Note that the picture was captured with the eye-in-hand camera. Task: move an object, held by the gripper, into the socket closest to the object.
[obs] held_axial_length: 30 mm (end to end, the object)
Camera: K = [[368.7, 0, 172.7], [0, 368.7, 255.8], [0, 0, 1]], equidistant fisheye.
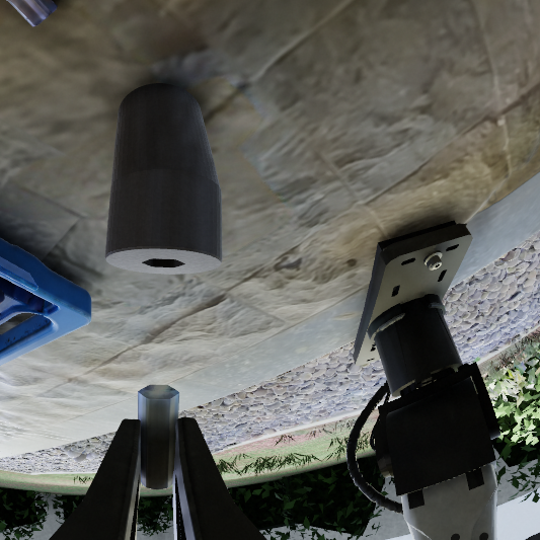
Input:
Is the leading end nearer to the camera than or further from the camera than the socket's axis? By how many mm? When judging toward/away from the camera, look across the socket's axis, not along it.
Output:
nearer, 2.0 mm

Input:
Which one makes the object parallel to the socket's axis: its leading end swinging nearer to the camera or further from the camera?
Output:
further
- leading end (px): [158, 390]
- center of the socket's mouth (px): [163, 263]
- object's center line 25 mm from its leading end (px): [157, 467]
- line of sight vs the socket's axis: 78°
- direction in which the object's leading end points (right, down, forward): [0.03, -1.00, 0.00]
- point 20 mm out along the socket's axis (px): [161, 335]
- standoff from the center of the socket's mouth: 34.8 mm
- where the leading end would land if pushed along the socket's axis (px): [163, 261]
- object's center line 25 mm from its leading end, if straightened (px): [156, 477]
